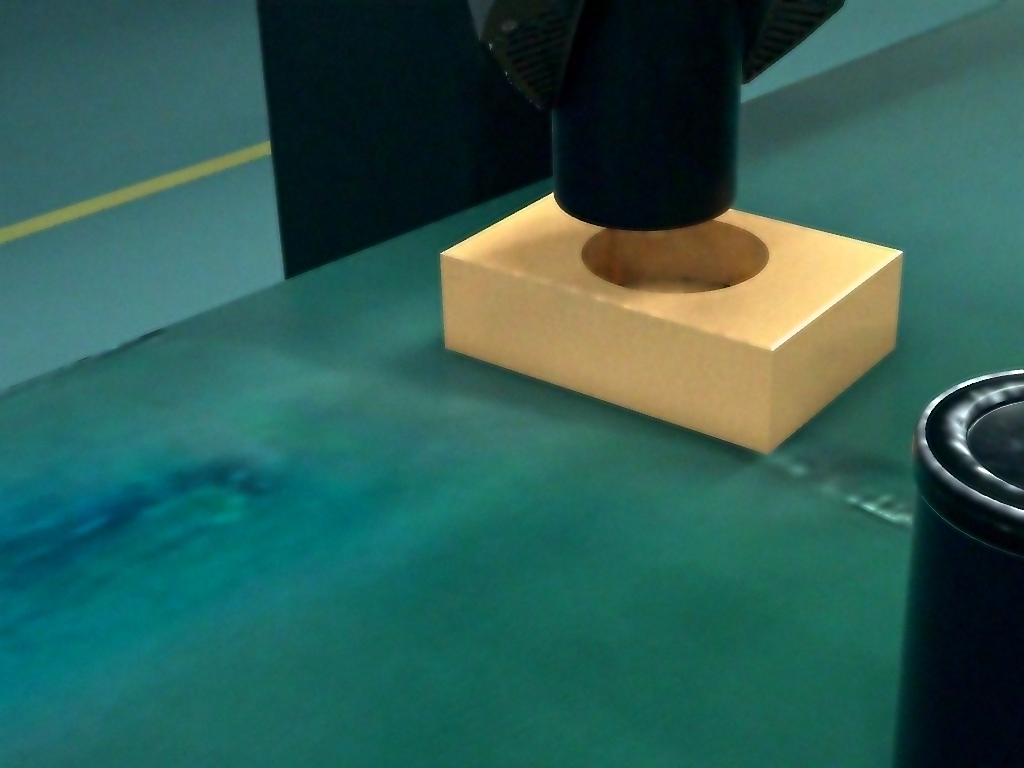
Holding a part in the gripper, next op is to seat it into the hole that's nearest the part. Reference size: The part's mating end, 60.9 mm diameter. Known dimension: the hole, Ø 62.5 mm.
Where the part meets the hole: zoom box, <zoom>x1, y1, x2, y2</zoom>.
<zoom>490, 0, 890, 400</zoom>
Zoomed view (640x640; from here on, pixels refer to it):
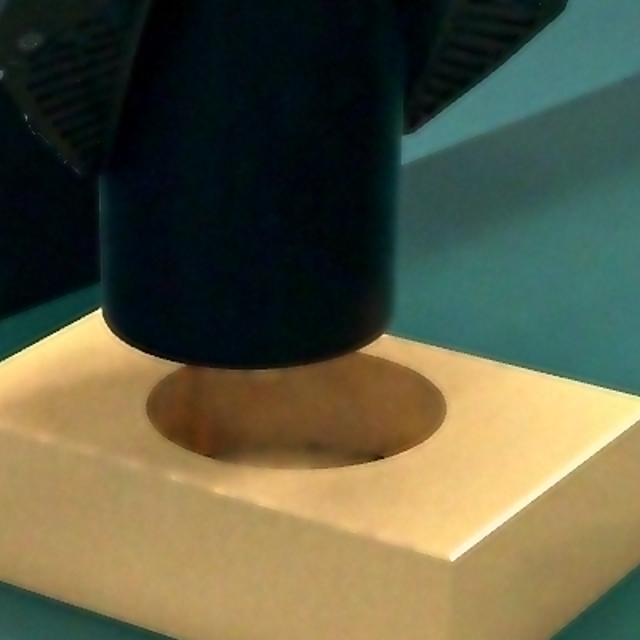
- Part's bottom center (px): (248, 310)
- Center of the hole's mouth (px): (295, 405)
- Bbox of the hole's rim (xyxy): [146, 346, 446, 469]
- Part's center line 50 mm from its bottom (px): (249, 77)
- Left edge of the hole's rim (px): (145, 404)
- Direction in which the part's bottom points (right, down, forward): [0.03, 0.87, 0.48]
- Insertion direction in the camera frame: [0.03, 0.88, 0.48]
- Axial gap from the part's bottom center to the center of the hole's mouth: 19.2 mm
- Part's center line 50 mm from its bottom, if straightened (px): (249, 76)
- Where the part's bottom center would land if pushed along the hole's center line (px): (247, 395)
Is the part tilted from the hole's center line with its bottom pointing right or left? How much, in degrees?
0 degrees
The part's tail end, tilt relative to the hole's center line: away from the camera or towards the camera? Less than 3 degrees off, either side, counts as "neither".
neither
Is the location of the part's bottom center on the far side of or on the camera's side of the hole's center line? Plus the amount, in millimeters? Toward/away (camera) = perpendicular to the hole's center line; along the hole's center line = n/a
Far side, 4.7 mm
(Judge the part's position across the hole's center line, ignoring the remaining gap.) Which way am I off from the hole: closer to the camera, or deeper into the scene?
Deeper into the scene.
